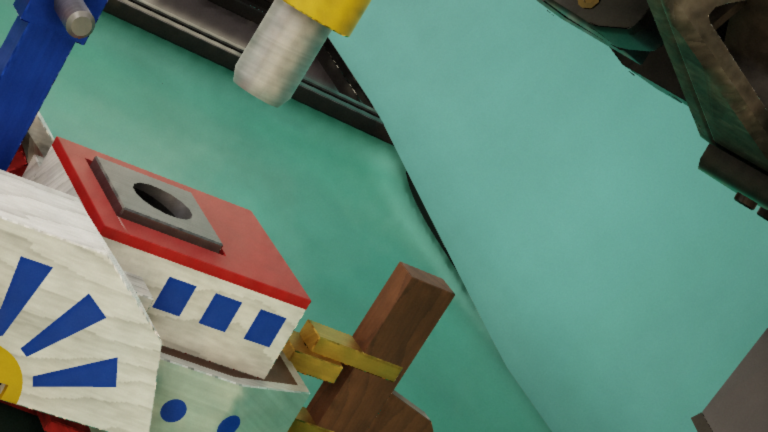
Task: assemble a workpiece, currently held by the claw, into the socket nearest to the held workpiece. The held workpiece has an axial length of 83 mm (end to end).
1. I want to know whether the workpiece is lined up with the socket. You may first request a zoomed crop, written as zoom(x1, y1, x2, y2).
zoom(50, 0, 450, 400)
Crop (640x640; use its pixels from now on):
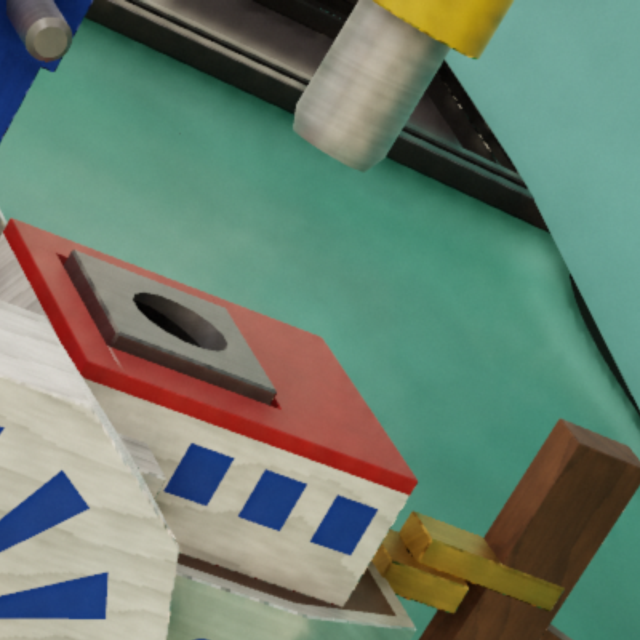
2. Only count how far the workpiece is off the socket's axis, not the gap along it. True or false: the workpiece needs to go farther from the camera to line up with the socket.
True
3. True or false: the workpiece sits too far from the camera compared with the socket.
False
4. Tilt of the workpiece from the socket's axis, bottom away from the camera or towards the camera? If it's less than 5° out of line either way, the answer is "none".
towards
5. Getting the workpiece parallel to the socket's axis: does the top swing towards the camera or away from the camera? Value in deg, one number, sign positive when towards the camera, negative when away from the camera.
7
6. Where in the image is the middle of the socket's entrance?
(180, 321)
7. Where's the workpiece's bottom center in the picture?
(329, 150)
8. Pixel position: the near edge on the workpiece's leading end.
(327, 154)
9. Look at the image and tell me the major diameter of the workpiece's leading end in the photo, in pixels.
93 px
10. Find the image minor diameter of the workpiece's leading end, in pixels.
10 px
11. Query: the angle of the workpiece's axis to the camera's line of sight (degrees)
84°
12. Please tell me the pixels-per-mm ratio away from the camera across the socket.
2.1
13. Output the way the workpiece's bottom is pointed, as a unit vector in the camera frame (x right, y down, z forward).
[-0.52, 0.84, 0.13]
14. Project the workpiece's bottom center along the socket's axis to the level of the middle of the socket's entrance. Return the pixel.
(214, 349)
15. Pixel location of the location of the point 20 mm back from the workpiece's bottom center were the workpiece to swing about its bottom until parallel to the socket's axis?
(401, 24)
